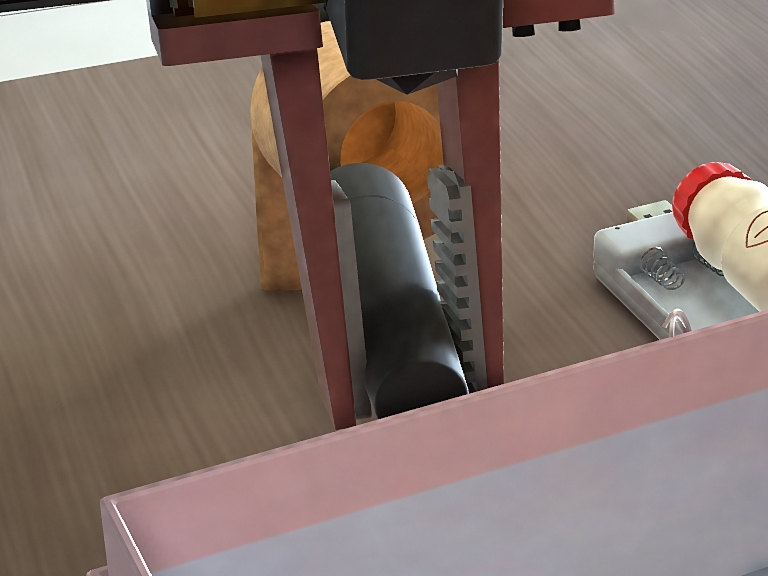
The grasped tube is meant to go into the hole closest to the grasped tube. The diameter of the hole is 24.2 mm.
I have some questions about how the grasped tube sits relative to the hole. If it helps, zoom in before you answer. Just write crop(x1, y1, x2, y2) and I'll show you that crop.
crop(140, 50, 530, 440)
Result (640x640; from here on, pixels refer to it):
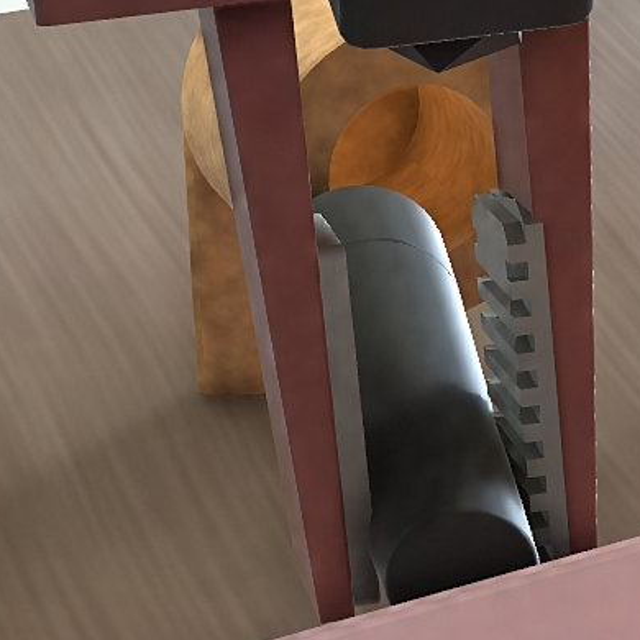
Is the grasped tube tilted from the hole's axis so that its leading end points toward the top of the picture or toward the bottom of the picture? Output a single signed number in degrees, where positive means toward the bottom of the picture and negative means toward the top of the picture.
-7
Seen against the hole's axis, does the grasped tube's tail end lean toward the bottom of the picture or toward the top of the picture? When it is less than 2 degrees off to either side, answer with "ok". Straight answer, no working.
Down
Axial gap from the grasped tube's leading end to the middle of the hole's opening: 9.1 mm
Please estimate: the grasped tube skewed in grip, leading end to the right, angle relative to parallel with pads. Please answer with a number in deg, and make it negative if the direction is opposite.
2
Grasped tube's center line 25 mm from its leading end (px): [383, 346]
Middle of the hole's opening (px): [416, 173]
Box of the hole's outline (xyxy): [329, 84, 502, 261]
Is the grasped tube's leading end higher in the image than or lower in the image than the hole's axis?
Lower
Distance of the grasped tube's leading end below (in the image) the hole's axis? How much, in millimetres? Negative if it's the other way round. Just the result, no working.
9.4
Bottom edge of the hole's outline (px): [416, 261]
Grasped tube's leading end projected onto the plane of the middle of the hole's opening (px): [337, 247]
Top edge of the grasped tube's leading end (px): [357, 182]
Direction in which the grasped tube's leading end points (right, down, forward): [-0.15, -0.43, 0.89]
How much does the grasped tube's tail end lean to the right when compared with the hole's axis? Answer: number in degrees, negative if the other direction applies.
-8
